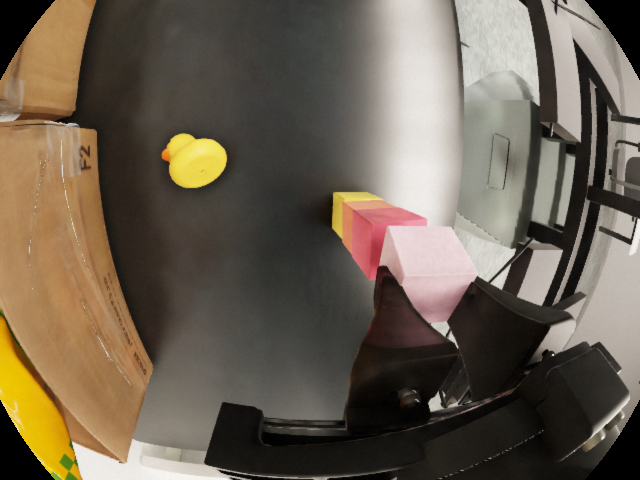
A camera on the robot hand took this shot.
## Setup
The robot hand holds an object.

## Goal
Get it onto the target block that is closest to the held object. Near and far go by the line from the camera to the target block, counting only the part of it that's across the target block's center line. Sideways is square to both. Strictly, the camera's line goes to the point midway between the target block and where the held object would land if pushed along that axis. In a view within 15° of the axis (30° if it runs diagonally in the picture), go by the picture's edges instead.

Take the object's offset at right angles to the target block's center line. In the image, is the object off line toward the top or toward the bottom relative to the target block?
Toward the top
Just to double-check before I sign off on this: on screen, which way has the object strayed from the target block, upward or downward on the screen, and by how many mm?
Upward, 3.5 mm
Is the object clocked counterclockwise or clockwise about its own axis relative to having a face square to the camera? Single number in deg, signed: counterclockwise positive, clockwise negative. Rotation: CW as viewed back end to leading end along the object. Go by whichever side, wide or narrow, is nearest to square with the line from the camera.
-30
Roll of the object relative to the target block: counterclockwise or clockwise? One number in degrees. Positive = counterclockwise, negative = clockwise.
0
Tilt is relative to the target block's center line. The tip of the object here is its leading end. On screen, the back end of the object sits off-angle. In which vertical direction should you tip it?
Up
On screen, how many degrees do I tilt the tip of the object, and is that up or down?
22°, down
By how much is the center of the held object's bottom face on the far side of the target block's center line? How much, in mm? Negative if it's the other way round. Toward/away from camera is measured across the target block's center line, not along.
-2.5
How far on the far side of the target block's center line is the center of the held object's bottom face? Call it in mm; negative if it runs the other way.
-2.5
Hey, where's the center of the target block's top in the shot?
(399,250)
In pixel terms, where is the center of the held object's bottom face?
(412,252)
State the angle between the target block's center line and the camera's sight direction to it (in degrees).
37
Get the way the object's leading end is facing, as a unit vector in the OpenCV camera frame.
[0.02, -0.62, 0.79]
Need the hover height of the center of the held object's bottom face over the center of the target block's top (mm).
14.2
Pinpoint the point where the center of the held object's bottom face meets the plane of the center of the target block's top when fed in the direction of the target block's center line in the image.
(400,243)
